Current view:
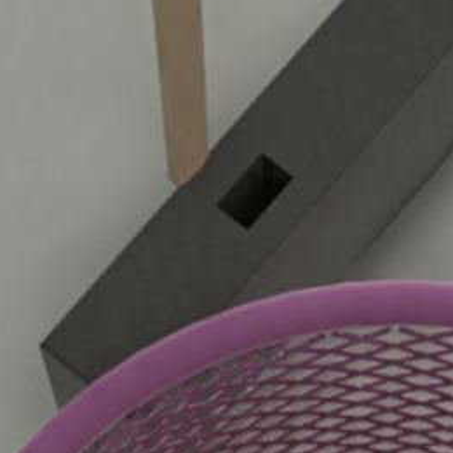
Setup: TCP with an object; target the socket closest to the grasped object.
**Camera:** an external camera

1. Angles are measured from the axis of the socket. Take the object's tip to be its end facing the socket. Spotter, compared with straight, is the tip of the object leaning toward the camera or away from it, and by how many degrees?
Away from the camera, 2°
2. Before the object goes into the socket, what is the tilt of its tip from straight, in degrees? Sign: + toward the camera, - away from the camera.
-2°
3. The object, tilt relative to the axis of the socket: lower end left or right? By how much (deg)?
1° left
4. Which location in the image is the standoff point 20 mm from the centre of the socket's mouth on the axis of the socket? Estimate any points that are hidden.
[251, 132]
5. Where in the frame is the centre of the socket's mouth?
[254, 191]
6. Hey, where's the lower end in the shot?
[188, 171]
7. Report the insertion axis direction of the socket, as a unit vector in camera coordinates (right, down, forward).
[0.06, 0.24, 0.97]
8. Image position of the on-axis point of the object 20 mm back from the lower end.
[184, 112]
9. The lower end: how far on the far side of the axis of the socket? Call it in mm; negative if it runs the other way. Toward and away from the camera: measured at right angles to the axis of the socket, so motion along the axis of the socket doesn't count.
-5.1
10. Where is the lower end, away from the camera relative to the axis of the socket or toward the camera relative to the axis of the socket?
Toward
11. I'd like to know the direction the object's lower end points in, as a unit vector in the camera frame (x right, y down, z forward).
[0.05, 0.21, 0.98]
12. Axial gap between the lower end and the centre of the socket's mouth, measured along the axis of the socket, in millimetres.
24.4 mm
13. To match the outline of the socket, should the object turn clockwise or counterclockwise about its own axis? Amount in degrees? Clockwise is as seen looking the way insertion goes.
4° counterclockwise
